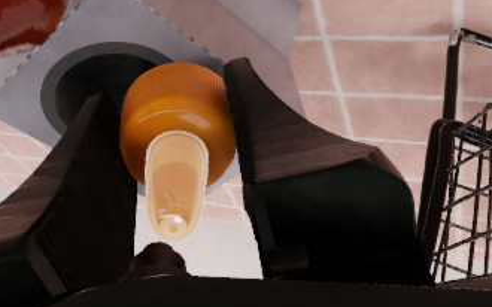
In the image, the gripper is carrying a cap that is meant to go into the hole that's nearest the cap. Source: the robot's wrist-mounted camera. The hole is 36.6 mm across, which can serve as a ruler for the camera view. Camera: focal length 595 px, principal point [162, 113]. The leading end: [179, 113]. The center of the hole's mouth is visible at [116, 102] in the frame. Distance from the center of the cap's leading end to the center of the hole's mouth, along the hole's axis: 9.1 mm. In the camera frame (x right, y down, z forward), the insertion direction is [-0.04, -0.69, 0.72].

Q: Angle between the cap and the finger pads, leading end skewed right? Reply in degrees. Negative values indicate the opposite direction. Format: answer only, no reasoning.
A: 0
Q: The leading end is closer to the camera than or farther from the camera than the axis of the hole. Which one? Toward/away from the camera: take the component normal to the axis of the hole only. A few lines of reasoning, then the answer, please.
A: Leading end at [179, 113], hole at [116, 102]
Gap along the axis ≈ 9.1 mm
Pushed straight in, it lands at [177, 91]
Its miss has a component of 8.1 px closer to the camera
Scale that way ≈ 2.5 px/mm
Offset = 8.1 / 2.5 = 3.2 mm
Answer: closer
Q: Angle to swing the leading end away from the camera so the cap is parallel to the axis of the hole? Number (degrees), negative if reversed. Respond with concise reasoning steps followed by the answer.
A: If it were straight, the cap would be seen about 44° from end-on
It's seen about 30° from end-on
Its tail end leans 44 - 30 = 14° closer to the camera, so its leading end points farther from the camera
Answer: -14
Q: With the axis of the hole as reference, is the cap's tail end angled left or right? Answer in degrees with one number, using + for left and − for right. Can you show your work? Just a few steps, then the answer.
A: Leading end at [179, 113]
30 mm back along its center line: [178, 175]
If it were straight, that would be at [187, 198]
The difference has a component of 8.6 px left
At about 4.12 px/mm, that's 8.6 / 4.12 = 2.1 mm
Its tail end leans asin(2.1 / 30) = 4° that way, so its leading end points right
Answer: 4
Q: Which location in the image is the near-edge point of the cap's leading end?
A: [180, 61]
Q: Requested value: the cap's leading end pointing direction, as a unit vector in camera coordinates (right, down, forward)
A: [0.03, -0.50, 0.87]
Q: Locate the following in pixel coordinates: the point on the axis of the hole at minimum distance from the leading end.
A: [116, 123]
